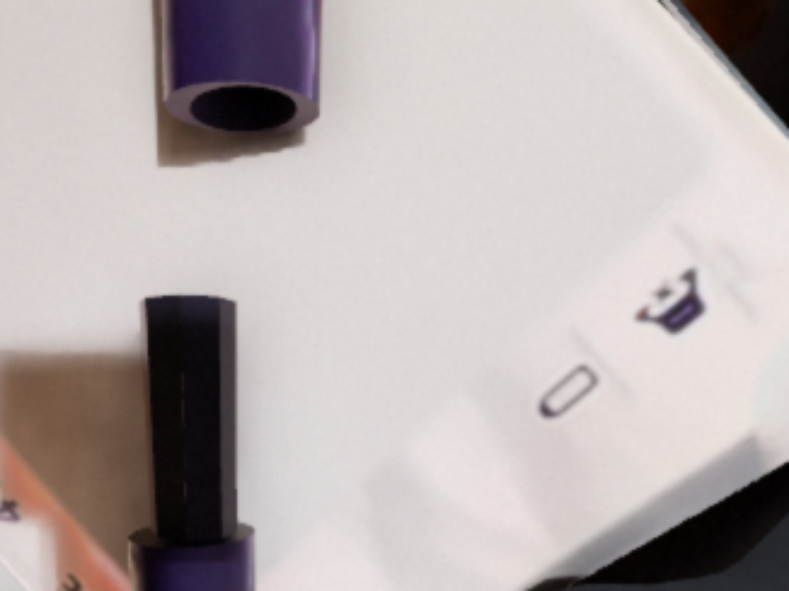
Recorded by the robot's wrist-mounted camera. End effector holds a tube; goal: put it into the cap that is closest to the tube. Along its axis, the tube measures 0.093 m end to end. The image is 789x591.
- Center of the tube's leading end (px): (187, 301)
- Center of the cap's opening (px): (243, 109)
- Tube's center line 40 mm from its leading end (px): (194, 570)
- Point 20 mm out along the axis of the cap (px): (242, 276)
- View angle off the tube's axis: 83°
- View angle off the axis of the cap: 70°
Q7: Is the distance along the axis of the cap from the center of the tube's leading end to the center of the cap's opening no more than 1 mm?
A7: No
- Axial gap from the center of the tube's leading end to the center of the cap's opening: 24.0 mm
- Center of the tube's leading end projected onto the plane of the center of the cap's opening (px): (181, 92)
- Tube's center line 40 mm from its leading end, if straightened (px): (195, 567)
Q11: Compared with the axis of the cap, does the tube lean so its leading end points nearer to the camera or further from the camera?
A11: Further
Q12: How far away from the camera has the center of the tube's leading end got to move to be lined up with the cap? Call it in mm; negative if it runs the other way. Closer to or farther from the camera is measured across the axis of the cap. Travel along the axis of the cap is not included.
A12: 4.6
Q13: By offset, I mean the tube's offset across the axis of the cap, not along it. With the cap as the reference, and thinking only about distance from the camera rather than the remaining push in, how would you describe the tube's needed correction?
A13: Further from the camera
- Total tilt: 2°
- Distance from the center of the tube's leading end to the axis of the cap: 9.3 mm
